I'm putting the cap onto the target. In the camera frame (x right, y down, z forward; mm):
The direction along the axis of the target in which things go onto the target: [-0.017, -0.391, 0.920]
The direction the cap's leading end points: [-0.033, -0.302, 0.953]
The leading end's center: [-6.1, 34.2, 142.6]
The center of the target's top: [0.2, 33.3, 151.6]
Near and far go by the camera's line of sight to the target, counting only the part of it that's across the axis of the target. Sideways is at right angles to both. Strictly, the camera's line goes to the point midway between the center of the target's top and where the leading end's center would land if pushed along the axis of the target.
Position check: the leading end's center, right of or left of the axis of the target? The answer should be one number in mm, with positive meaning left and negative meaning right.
6.5
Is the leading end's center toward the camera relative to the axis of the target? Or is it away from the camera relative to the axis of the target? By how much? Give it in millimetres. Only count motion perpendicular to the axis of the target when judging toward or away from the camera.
toward, 2.6 mm
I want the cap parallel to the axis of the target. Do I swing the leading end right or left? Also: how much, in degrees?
right, 1°
